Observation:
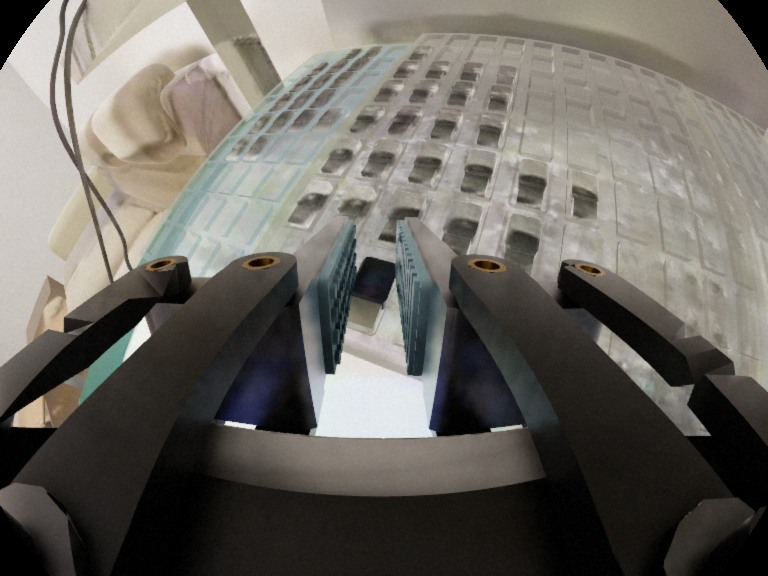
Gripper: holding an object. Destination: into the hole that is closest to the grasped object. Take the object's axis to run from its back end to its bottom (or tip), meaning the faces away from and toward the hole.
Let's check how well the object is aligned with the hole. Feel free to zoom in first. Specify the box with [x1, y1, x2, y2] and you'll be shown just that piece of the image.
[260, 160, 480, 380]
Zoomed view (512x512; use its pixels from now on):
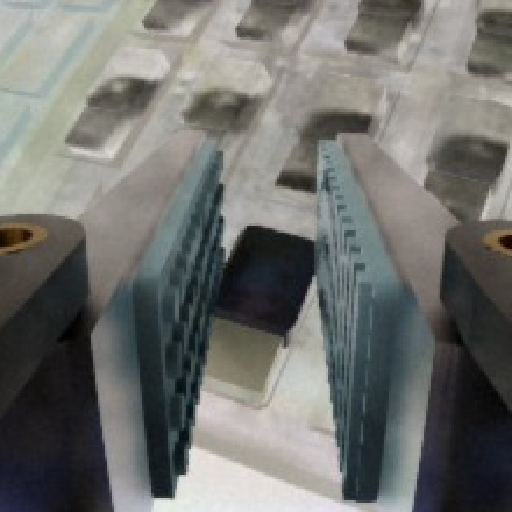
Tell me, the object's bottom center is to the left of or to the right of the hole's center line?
right
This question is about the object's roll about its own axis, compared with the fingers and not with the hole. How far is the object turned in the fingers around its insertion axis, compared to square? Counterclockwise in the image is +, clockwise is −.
-18°
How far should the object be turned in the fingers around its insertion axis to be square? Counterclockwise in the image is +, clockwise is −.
18°
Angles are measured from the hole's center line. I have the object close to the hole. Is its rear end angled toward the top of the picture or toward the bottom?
Top
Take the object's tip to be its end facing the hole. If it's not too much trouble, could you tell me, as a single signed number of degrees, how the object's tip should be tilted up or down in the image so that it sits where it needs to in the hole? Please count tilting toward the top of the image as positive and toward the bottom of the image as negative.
+6°
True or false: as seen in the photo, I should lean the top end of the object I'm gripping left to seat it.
True
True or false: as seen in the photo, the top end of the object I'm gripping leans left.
False
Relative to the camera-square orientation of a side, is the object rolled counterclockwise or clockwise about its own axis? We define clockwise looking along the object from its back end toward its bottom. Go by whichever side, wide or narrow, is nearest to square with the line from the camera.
clockwise
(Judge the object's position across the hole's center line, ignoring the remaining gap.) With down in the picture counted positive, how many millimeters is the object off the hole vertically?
5 mm
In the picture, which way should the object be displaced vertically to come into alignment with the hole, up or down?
Up
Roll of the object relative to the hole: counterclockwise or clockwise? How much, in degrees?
6° counterclockwise
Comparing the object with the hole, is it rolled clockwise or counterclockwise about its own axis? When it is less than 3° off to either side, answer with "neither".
counterclockwise
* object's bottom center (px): (256, 320)
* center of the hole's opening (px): (251, 304)
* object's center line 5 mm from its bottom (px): (256, 305)
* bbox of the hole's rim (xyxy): [164, 212, 338, 411]
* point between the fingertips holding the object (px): (270, 209)
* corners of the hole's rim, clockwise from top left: (243, 212), (338, 235), (262, 411), (164, 375)
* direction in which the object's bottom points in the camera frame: [-0.01, 0.52, 0.85]
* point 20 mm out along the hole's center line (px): (215, 250)
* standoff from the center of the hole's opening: 5 mm
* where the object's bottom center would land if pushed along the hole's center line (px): (264, 332)
